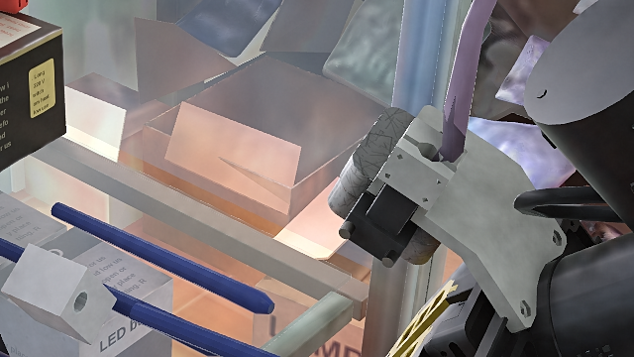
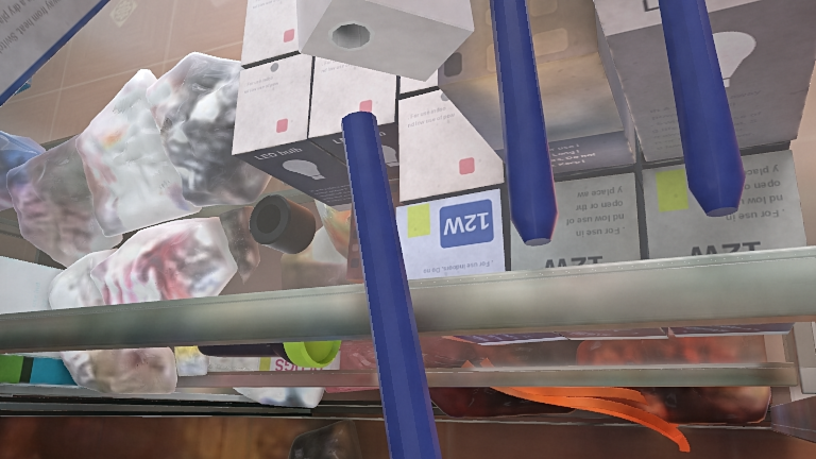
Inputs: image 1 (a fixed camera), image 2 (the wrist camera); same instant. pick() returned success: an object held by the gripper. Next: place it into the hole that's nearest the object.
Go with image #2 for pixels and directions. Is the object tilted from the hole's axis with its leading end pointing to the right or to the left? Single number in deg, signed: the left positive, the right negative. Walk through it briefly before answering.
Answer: Leading end at [358, 120]
50 mm back along its center line: [396, 345]
If it were straight, that would be at [377, 348]
The difference has a component of 19.3 px to the right
At about 5.18 px/mm, that's 19.3 / 5.18 = 3.7 mm
Its rear end leans asin(3.7 / 50) = 4° that way, so its leading end points to the left
So: 4

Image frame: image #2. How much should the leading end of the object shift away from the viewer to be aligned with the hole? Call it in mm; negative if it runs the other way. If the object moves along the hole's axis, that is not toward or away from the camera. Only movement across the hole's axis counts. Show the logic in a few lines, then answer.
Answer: Image #2: leading end at [358, 120], hole at [351, 36]
Image #1: leading end at [134, 311], hole at [80, 302]
Let g be the gap along the axis, d the offset away from image #2's camera, and s the offset to the right in image #2
s ≈ 0.1 mm
In image #2 it looks 17.7 mm out along the axis: 0.8 g + 0.6 d = 17.7
In image #1 it looks -5.3 mm across the axis (down is positive): 0.96 d - 0.28 s = -5.3
Solving: g = 26.2 mm, d = -5.5 mm
So: 5.5
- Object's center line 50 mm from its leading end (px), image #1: [239, 352]
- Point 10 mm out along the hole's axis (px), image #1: [99, 310]
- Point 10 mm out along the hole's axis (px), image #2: [354, 71]
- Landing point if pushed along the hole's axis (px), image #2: [350, 21]
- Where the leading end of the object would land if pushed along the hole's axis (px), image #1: [84, 290]
